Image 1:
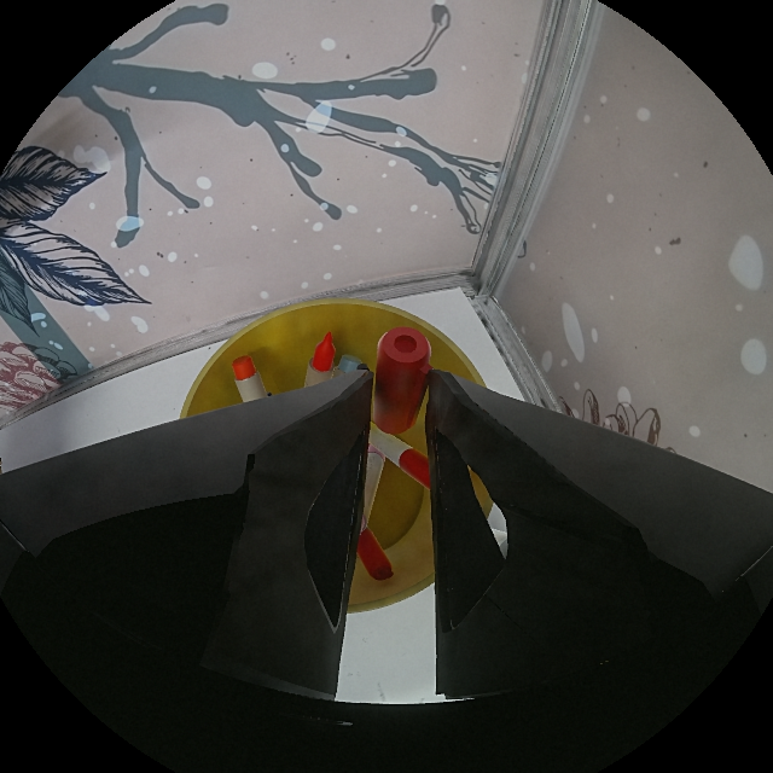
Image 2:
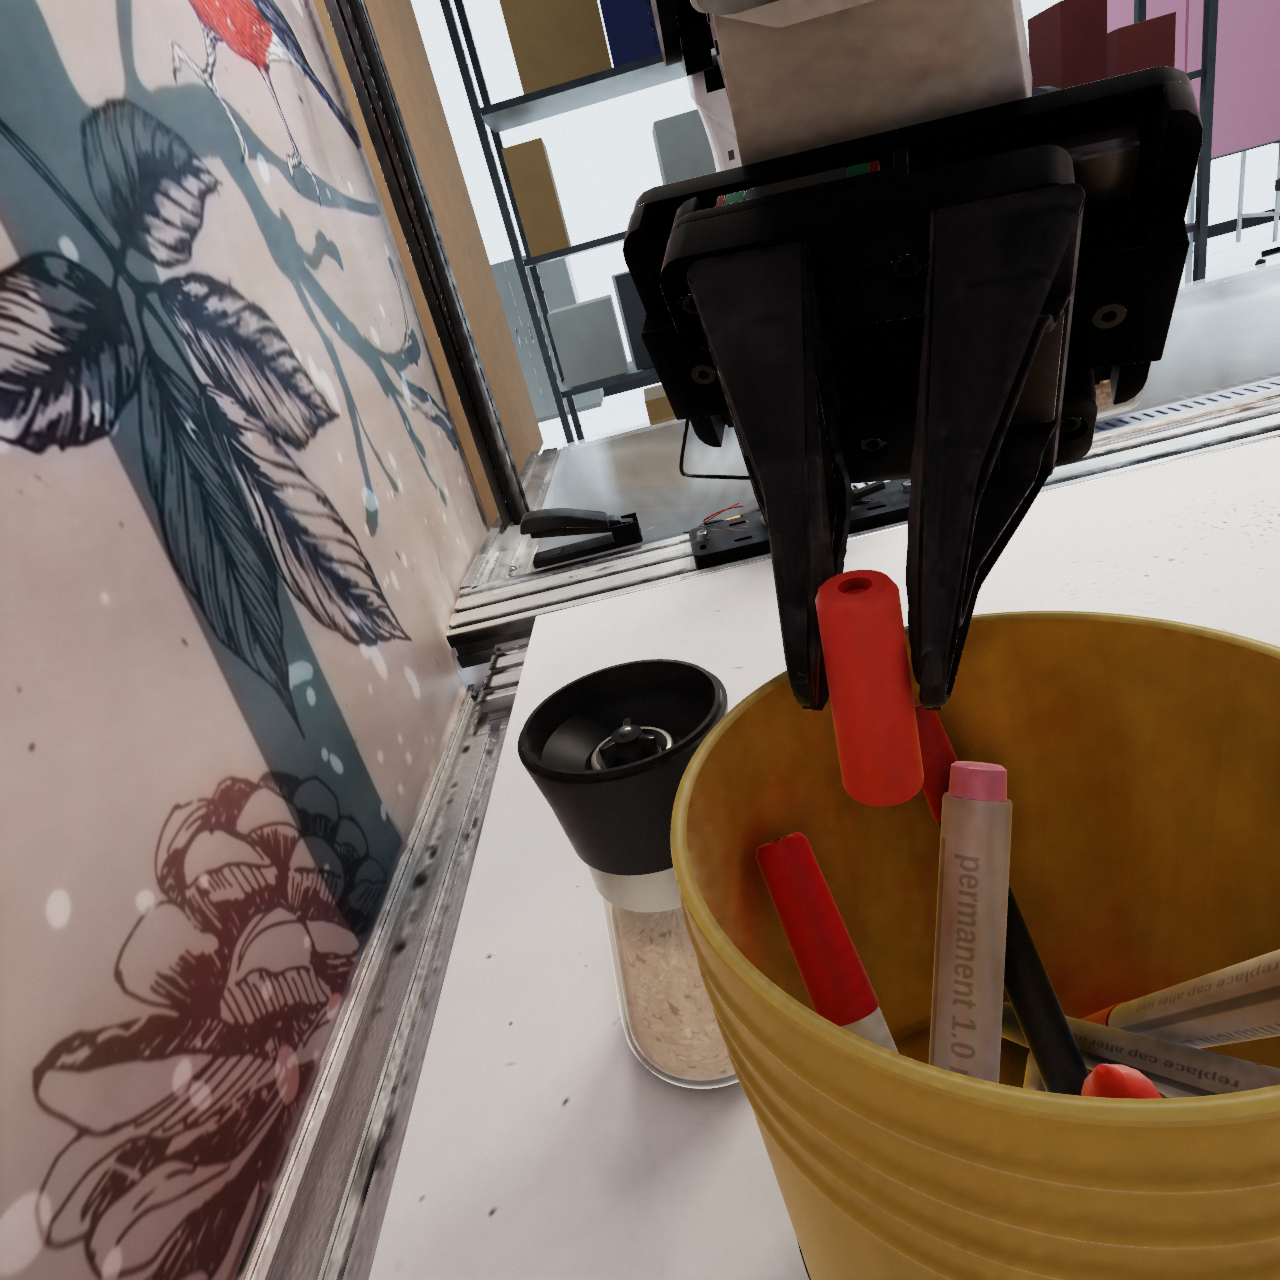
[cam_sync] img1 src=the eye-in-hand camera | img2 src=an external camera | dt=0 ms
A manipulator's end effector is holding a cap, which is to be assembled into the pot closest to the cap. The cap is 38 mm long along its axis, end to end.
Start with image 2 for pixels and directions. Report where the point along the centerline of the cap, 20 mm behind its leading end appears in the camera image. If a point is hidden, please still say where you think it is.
[869, 684]
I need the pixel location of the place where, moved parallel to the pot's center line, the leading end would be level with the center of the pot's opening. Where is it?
[884, 790]
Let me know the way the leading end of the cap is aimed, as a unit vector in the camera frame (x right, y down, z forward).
[0.25, 0.85, 0.46]
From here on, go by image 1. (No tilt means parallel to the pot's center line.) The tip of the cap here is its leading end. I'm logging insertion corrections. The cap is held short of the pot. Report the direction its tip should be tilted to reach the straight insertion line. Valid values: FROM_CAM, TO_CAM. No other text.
FROM_CAM
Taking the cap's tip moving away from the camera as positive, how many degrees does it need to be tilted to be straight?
3°
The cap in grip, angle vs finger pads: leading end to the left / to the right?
Left
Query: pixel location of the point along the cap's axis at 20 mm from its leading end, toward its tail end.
[398, 385]
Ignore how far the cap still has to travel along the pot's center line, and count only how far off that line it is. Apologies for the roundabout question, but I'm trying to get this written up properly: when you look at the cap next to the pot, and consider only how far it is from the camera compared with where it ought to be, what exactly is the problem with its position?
It's too far from the camera
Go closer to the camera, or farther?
Closer.
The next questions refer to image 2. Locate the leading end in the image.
[882, 780]
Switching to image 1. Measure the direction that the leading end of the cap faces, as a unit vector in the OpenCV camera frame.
[-0.05, 0.51, 0.86]
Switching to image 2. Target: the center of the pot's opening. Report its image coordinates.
[1015, 772]
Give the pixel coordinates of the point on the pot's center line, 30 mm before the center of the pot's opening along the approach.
[1006, 613]
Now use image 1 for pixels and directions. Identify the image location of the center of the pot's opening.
[329, 429]
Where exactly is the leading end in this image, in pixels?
[393, 416]
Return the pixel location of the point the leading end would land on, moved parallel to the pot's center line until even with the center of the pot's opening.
[392, 418]
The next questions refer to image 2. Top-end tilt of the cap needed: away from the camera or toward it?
The top end needs tilting 3° away from the camera.
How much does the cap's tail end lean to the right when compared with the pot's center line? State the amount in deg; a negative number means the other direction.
0
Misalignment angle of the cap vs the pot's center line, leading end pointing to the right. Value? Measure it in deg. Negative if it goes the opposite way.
0
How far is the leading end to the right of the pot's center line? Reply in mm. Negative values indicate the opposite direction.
-21.3
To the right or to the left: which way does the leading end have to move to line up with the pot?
Right
